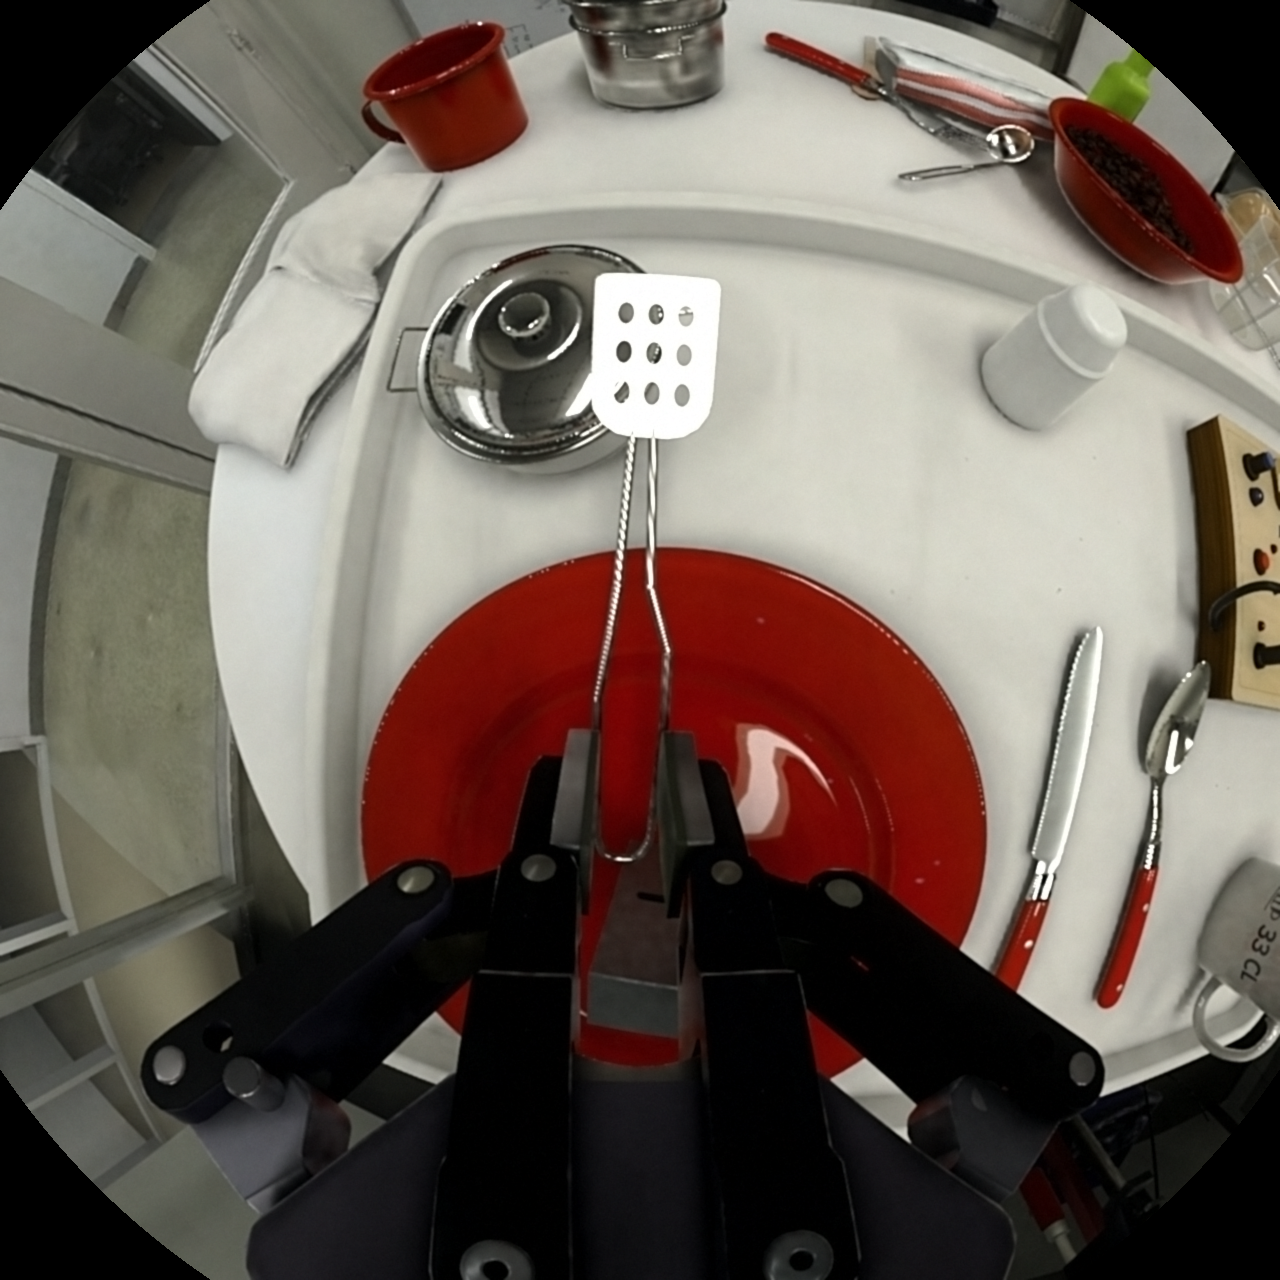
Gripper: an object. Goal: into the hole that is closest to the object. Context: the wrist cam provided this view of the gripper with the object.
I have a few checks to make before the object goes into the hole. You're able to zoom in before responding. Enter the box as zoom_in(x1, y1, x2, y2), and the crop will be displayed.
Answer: zoom_in(360, 550, 820, 1010)
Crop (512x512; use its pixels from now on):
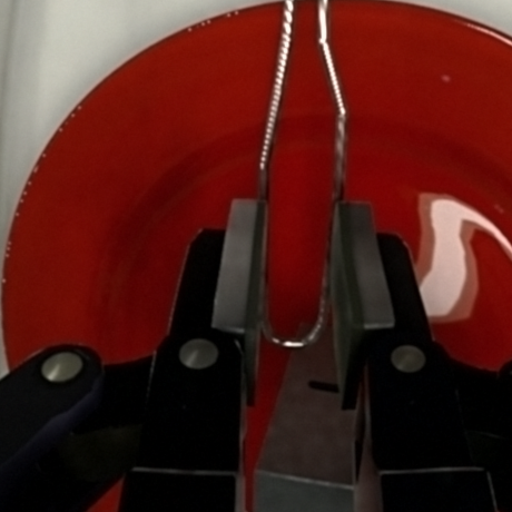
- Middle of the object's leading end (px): [290, 346]
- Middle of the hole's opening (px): [338, 388]
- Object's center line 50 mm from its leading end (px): [305, 145]
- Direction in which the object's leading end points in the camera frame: [-0.07, 0.96, 0.26]
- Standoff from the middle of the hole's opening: 23.1 mm
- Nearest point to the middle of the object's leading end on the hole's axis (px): [348, 323]
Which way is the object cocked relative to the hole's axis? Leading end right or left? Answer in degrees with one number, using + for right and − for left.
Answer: 0.3
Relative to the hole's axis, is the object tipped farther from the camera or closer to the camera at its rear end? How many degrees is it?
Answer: Farther, 1.5°
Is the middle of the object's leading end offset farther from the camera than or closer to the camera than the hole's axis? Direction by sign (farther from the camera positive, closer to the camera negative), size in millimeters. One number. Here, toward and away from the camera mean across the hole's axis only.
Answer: -11.3
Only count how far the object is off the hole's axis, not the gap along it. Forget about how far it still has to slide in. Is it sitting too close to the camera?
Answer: Yes
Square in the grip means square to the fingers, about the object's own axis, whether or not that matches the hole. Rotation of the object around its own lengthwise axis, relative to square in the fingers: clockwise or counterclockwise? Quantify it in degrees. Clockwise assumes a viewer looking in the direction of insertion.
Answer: Clockwise, 0.9°
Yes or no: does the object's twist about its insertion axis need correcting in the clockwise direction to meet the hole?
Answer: Yes
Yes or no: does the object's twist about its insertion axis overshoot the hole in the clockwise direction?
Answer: No
